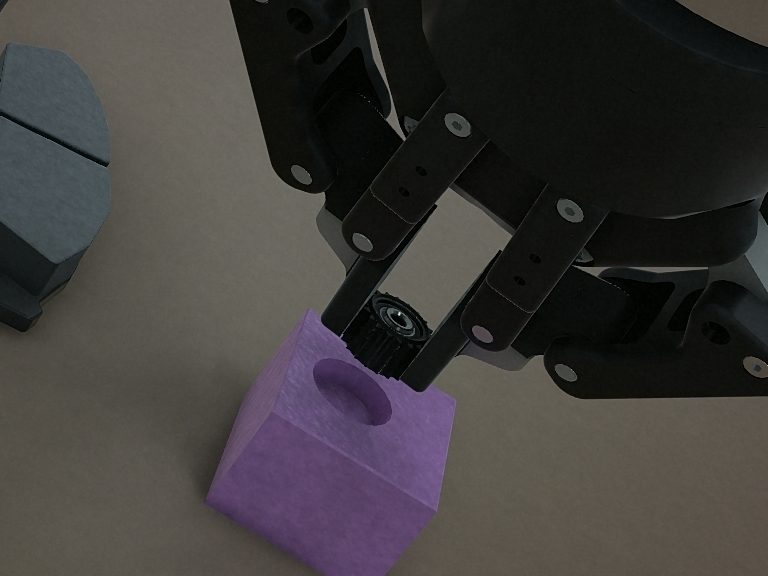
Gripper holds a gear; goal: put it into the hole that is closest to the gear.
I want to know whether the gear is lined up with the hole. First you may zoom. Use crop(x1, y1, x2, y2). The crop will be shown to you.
crop(280, 280, 460, 460)
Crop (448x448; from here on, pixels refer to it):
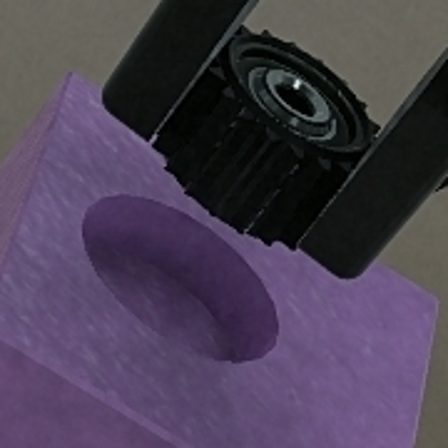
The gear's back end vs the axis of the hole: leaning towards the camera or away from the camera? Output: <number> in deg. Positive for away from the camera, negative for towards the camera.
1.5
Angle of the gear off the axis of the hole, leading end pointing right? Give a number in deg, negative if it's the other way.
-0.2
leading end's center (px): (233, 180)
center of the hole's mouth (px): (180, 277)
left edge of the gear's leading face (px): (148, 115)
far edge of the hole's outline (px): (215, 232)
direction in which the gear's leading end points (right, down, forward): [-0.54, 0.72, 0.43]
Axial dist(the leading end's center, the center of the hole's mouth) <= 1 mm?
no
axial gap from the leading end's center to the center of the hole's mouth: 1.2 cm
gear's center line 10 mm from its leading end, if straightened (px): (290, 104)
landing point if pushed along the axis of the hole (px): (167, 267)
